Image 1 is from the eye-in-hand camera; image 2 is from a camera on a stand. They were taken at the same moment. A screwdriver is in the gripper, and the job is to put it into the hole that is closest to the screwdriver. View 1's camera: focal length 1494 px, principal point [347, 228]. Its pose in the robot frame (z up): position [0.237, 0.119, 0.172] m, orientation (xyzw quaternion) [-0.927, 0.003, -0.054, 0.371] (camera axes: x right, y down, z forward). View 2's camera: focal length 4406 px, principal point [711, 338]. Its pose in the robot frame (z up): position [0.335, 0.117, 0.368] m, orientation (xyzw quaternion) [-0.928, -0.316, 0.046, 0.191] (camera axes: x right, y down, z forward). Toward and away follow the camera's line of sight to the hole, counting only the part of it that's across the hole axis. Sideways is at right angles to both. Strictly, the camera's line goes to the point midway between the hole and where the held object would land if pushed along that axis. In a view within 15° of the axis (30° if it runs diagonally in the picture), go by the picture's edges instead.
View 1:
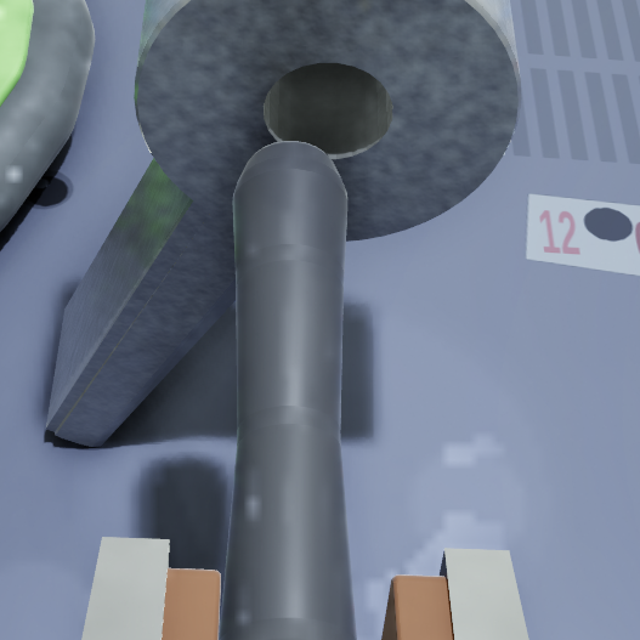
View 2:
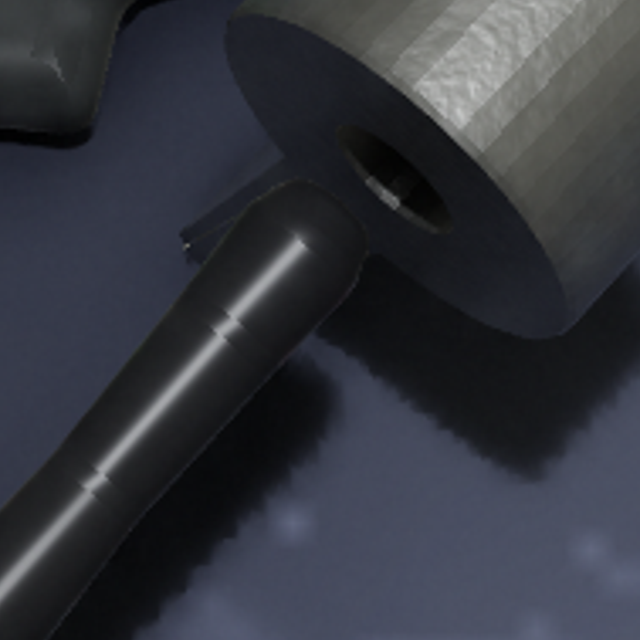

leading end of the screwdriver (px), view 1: [290, 158]
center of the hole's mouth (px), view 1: [328, 112]
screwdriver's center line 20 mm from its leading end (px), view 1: [289, 363]
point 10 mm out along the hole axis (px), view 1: [328, 198]
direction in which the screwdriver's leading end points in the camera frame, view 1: [-0.02, -0.79, 0.61]
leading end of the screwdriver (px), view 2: [341, 199]
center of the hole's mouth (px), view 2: [394, 179]
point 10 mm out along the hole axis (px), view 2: [298, 281]
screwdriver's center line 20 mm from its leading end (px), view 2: [156, 415]
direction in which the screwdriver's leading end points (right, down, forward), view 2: [0.62, -0.75, 0.23]
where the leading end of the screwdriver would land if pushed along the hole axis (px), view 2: [364, 174]
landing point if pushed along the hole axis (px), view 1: [291, 138]
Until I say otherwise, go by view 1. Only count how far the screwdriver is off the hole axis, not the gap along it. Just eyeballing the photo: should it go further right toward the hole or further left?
It should go further right.
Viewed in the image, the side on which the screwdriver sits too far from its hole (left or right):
Left
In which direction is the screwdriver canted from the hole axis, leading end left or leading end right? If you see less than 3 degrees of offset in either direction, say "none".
none
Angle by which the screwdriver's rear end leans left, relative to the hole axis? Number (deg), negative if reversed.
-1
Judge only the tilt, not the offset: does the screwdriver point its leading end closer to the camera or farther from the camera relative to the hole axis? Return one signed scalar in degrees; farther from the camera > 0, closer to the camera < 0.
-6
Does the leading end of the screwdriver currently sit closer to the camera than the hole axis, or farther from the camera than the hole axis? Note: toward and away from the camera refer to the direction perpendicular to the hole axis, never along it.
farther
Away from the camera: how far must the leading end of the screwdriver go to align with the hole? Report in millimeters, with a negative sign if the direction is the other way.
-2.9
